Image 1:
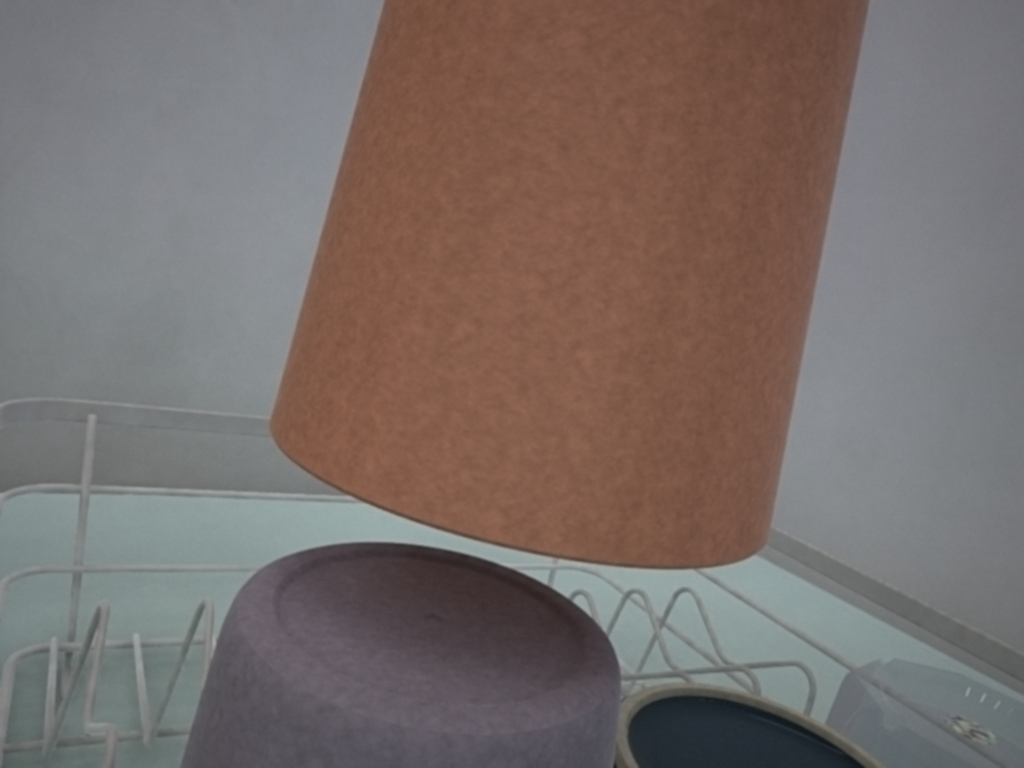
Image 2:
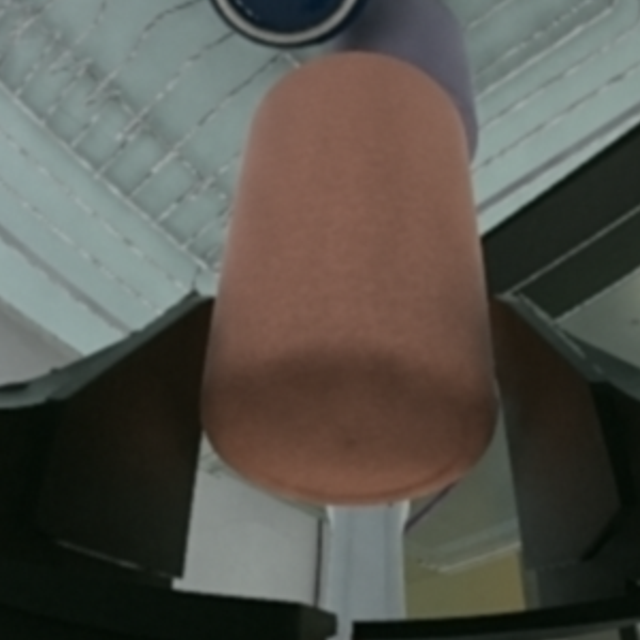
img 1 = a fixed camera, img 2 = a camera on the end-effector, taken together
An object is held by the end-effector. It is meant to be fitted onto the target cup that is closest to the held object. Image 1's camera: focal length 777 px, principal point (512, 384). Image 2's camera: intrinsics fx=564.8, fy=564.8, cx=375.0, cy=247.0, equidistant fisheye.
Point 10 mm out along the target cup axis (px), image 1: (447, 552)

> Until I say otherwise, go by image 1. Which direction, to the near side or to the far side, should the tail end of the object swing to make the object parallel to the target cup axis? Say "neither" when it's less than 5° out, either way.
neither

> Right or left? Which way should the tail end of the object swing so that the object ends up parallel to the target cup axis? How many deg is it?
0°
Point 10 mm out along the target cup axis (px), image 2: (411, 156)
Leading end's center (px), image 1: (520, 463)

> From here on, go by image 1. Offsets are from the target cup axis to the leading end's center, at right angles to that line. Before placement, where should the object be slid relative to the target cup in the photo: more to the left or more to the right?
It should be slid more to the left.

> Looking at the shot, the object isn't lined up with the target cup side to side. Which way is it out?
Right
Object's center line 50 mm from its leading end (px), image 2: (353, 230)
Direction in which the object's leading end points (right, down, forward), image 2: [-0.01, -0.60, 0.80]

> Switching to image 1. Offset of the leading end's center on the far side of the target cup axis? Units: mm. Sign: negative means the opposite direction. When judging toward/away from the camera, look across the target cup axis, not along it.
21.2

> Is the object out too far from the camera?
Yes
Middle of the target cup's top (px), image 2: (409, 145)
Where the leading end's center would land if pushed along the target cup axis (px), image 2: (357, 133)
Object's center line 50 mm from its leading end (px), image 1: (584, 183)
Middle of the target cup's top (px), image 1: (434, 612)
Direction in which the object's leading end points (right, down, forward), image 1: [-0.22, 0.96, 0.15]
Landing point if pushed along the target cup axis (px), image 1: (495, 573)
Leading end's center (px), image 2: (356, 157)
